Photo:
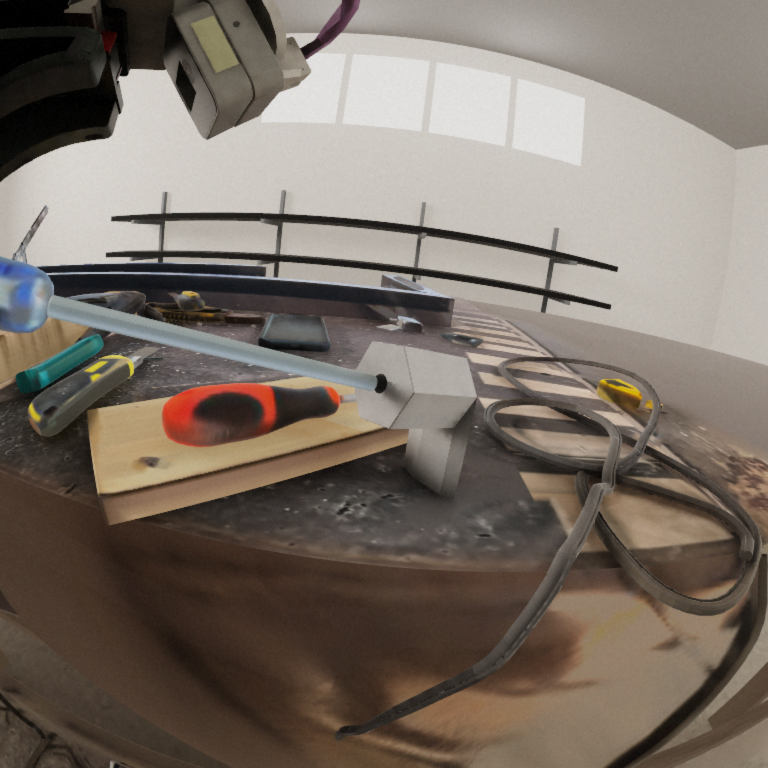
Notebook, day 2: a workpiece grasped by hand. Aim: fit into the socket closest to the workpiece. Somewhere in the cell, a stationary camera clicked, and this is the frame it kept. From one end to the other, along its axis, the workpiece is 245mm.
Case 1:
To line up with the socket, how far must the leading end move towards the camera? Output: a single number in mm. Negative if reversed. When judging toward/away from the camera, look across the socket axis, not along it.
-0.1
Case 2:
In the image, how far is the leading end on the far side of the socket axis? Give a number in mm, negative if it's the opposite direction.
-0.1
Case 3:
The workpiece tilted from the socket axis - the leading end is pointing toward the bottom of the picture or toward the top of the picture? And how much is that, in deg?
7° down
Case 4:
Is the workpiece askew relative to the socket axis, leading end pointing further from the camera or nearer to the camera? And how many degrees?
9° nearer
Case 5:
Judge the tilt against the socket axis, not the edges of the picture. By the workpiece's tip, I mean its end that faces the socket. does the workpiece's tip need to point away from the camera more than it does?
yes
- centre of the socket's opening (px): (380, 383)
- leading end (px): (374, 383)
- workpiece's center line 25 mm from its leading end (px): (322, 370)
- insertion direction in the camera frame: [0.73, 0.07, 0.68]
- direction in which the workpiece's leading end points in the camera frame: [0.81, 0.20, 0.55]
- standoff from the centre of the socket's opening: 3.4 mm
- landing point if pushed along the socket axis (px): (380, 384)
